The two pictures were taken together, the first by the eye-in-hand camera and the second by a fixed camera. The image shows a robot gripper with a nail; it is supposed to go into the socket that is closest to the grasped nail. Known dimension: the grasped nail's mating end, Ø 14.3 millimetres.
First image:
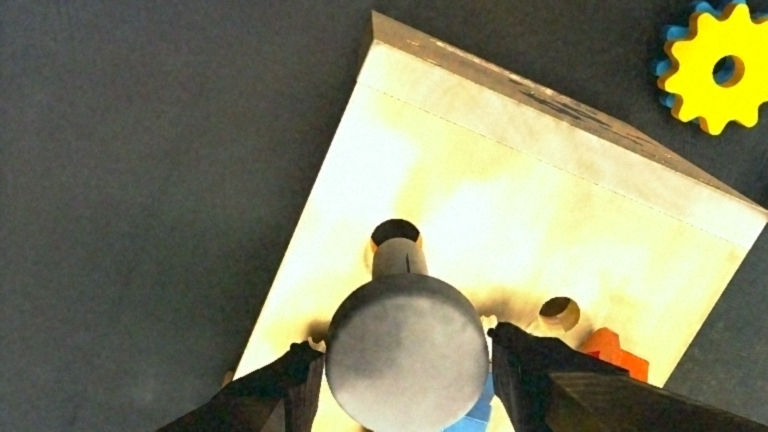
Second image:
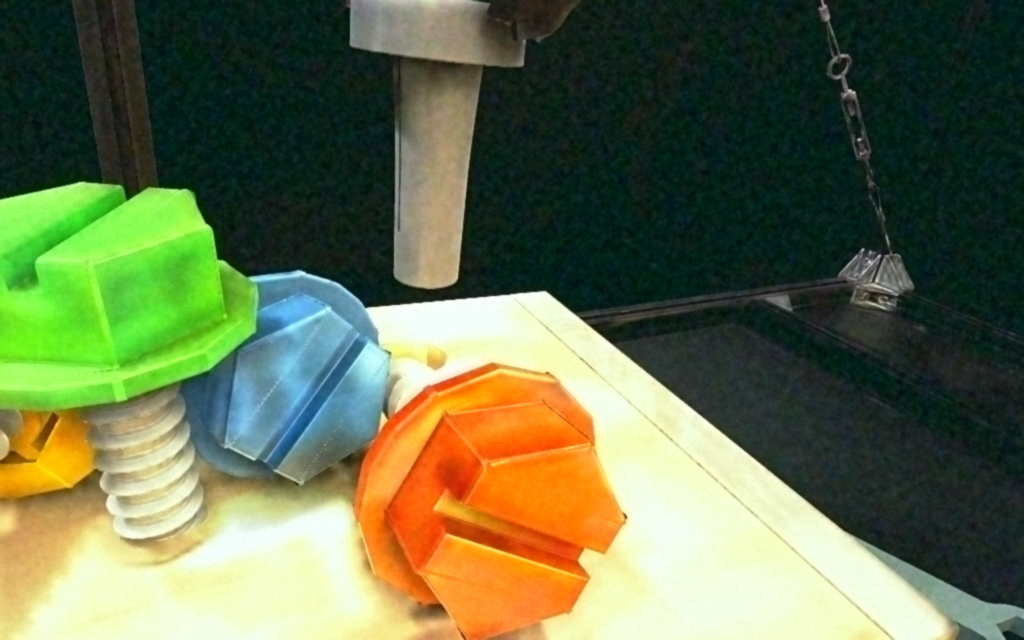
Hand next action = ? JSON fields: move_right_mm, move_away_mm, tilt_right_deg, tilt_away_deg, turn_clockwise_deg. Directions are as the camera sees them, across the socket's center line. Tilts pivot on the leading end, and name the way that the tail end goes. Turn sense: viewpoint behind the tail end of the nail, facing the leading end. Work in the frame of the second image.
{"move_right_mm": -1.8, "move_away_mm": -1.5, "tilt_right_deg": 0, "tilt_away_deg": 0, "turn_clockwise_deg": 0}
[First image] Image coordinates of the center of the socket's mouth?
[396, 243]
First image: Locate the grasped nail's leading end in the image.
[399, 262]
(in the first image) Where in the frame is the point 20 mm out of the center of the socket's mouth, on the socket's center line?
[398, 271]
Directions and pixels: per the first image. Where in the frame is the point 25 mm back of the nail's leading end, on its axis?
[402, 303]
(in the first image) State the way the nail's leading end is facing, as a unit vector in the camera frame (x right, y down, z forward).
[-0.01, -0.32, 0.95]
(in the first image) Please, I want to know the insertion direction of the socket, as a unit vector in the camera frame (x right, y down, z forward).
[-0.02, -0.33, 0.94]
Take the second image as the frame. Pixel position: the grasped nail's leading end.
[425, 277]
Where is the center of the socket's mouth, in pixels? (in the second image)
[413, 356]
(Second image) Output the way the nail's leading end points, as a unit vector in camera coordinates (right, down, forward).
[-0.11, 0.90, 0.42]
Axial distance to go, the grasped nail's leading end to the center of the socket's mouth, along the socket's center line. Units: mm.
19 mm
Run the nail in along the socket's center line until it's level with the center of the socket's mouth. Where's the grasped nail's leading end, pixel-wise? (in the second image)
[421, 353]
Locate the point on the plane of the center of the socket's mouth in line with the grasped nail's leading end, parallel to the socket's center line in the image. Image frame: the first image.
[396, 236]
